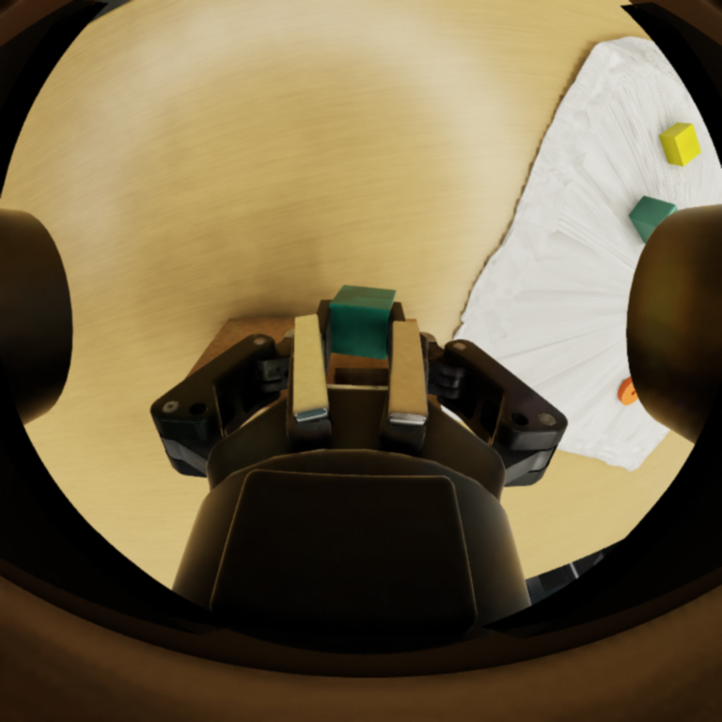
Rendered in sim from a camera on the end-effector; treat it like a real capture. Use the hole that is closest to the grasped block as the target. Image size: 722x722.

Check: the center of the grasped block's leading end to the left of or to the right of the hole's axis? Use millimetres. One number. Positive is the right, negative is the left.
+0.5
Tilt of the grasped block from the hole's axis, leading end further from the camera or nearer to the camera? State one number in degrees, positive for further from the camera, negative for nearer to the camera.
+1
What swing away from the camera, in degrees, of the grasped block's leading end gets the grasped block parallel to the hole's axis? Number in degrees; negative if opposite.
-1
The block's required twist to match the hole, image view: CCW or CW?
CCW
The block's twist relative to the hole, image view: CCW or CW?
CW
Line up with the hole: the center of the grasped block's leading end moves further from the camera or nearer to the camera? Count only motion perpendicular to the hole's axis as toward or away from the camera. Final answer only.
nearer
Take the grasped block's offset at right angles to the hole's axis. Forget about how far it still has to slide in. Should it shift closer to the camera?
Yes
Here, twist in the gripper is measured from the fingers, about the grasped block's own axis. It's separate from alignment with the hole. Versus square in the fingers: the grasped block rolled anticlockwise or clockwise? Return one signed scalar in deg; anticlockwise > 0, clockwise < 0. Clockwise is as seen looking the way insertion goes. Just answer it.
-11
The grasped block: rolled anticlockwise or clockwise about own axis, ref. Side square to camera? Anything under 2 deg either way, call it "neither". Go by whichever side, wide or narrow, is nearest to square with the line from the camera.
clockwise
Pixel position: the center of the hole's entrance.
(361, 382)
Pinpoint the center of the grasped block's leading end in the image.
(362, 343)
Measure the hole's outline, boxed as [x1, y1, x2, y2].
[331, 367, 391, 398]
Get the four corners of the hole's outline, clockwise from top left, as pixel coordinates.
(335, 367), (388, 368), (391, 398), (331, 397)
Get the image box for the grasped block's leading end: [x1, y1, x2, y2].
[329, 329, 393, 360]
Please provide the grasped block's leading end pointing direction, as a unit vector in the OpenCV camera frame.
[-0.02, 0.84, 0.53]
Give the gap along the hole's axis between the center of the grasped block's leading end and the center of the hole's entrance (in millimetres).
16.4
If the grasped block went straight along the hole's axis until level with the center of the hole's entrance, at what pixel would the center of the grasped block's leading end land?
(362, 369)
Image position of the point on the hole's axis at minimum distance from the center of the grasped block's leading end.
(361, 355)
